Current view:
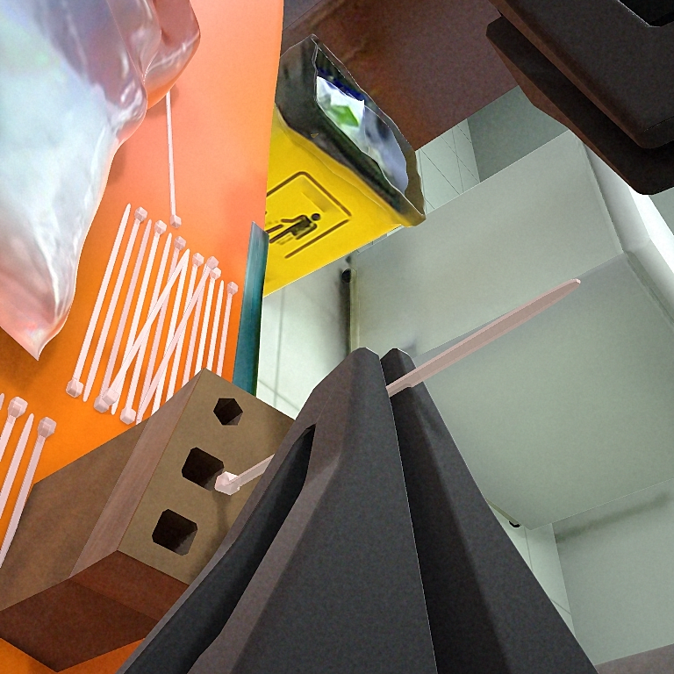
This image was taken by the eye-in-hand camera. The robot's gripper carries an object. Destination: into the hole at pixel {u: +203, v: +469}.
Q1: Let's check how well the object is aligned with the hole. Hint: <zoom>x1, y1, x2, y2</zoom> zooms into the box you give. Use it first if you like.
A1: <zoom>140, 400, 290, 550</zoom>
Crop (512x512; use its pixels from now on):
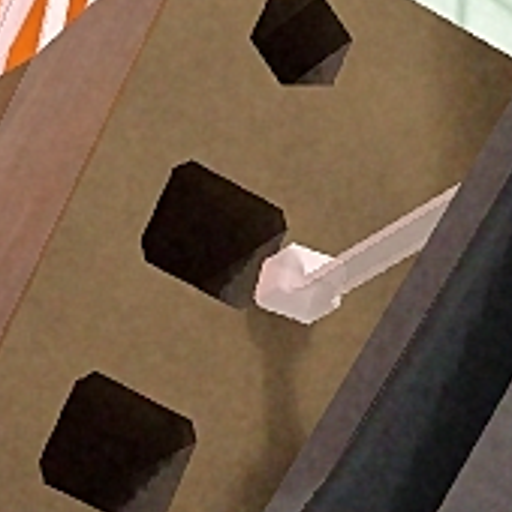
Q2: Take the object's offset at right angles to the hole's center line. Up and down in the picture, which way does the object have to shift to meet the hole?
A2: Up
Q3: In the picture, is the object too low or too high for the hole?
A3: It's too low in the picture.
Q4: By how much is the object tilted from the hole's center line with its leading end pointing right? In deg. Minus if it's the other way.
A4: 1
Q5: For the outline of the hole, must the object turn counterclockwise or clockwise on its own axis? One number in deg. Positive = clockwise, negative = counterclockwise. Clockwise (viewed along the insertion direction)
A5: 8
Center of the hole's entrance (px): (215, 234)
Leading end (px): (286, 292)
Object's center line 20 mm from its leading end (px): (432, 205)
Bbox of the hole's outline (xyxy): [133, 153, 293, 316]
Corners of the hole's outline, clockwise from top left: (180, 153), (293, 215), (250, 316), (133, 255)
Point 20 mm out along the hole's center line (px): (356, 141)
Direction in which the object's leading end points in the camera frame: [-0.50, 0.38, 0.78]
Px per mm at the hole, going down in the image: 16.2
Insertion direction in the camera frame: [-0.51, 0.38, 0.77]
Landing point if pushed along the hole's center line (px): (279, 296)
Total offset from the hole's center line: 5 mm
